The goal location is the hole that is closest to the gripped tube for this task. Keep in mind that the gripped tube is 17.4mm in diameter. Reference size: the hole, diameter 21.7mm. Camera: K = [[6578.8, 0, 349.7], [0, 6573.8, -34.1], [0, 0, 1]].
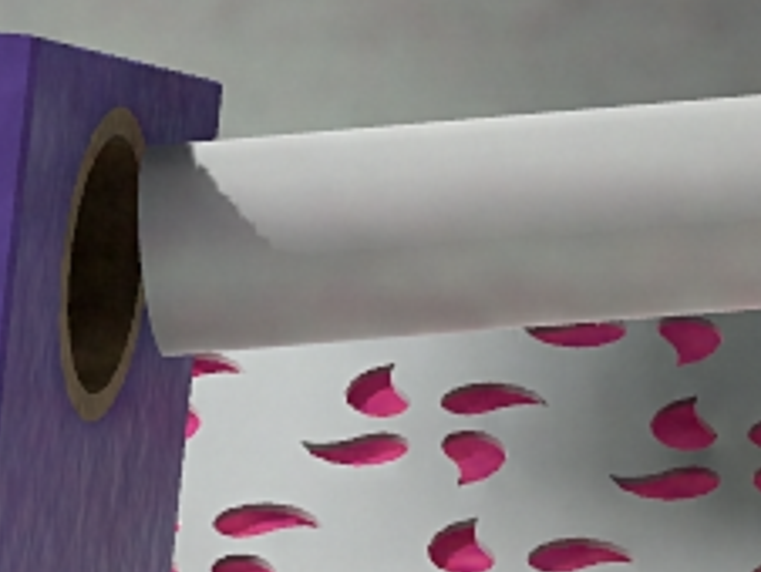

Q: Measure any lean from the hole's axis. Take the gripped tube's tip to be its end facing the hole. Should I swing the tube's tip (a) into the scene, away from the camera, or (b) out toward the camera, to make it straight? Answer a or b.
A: a
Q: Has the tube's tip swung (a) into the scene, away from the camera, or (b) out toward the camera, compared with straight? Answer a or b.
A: b
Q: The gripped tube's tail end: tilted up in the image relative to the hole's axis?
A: yes
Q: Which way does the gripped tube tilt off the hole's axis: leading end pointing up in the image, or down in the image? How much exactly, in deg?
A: down, 10°
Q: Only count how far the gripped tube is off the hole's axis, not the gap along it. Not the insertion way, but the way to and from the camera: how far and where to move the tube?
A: 2.7 mm farther from the camera
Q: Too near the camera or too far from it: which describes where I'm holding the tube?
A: Too near the camera.
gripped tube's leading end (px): x=157, y=251
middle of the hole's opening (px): x=106, y=264
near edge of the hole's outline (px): x=69, y=260
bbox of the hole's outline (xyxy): [67, 134, 144, 393]
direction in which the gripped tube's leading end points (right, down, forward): [-0.99, 0.09, 0.13]
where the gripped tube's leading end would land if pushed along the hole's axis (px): x=99, y=245
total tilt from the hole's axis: 12°
